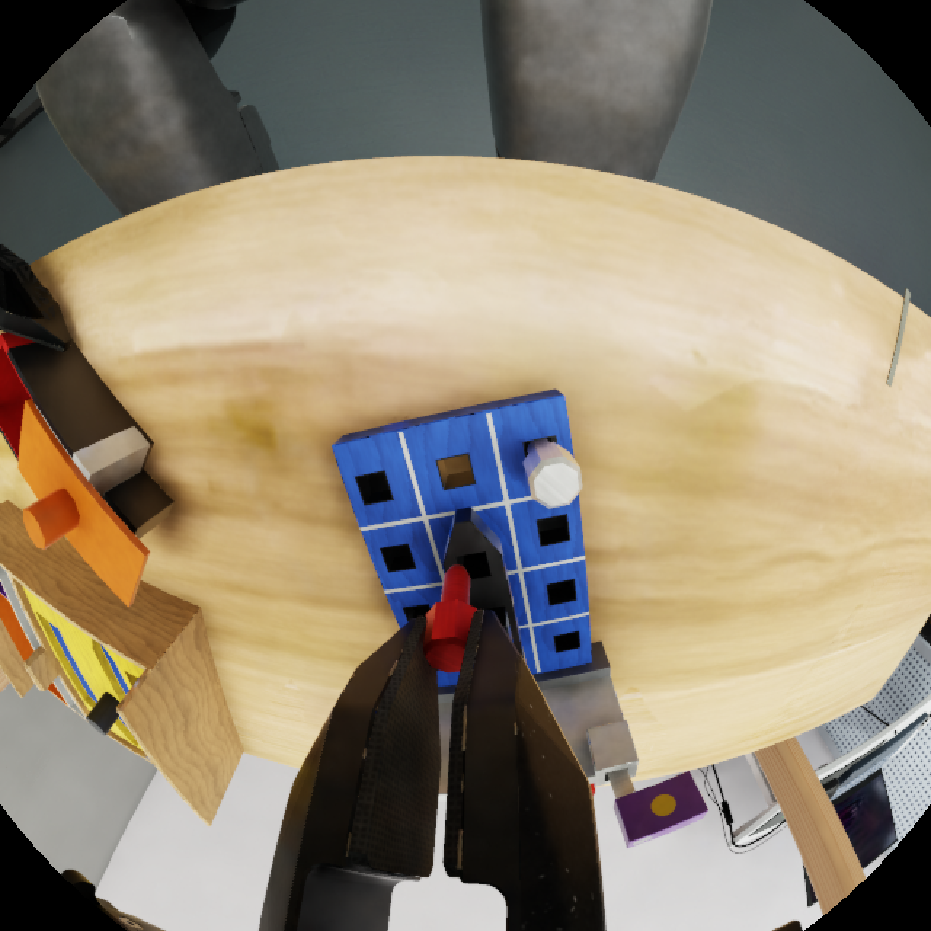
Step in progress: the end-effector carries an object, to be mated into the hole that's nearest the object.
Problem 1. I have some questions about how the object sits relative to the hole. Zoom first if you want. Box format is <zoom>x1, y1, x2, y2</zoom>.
<zoom>400, 510, 590, 700</zoom>
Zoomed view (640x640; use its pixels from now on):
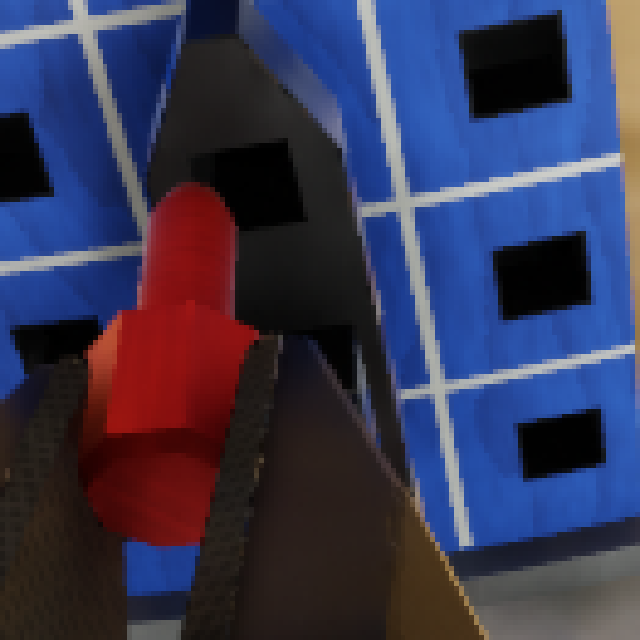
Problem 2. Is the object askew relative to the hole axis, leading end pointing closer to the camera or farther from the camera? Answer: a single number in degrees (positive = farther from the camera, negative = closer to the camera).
-6
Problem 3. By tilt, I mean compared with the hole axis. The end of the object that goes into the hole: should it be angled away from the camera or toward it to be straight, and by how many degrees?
Away from the camera, 6°
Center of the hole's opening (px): [247, 189]
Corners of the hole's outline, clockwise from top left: [185, 155], [287, 137], [307, 221], [208, 237]
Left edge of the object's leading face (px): [157, 200]
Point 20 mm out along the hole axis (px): [243, 368]
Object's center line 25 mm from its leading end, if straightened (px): [174, 449]
